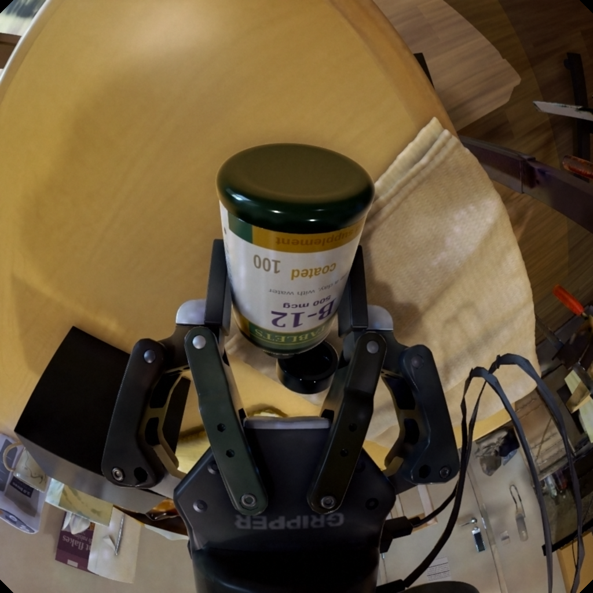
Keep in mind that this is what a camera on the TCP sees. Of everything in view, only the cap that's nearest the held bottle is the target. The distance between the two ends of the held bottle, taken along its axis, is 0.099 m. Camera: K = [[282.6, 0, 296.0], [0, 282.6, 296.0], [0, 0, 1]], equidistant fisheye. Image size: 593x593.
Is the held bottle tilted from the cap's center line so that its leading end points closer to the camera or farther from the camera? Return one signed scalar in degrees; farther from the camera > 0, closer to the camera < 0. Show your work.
Leading end at (282, 334)
50 mm back along its center line: (287, 273)
If it were straight, that would be at (286, 256)
The difference has a component of 14.3 px closer to the camera
At about 1.11 px/mm, that's 14.3 / 1.11 = 12.9 mm
Its tail end leans asin(12.9 / 50) = 15° that way, so its leading end points farther from the camera
Answer: 15
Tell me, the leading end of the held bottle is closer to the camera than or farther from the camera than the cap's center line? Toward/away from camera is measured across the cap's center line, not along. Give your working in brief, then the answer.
Leading end at (282, 334), cap at (308, 356)
Gap along the axis ≈ 21.0 mm
Pushed straight in, it lands at (280, 358)
Its miss has a component of 5.5 px closer to the camera
Scale that way ≈ 1.19 px/mm
Offset = 5.5 / 1.19 = 4.6 mm
Answer: Closer
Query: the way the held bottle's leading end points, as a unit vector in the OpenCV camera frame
[-0.08, 0.63, 0.77]
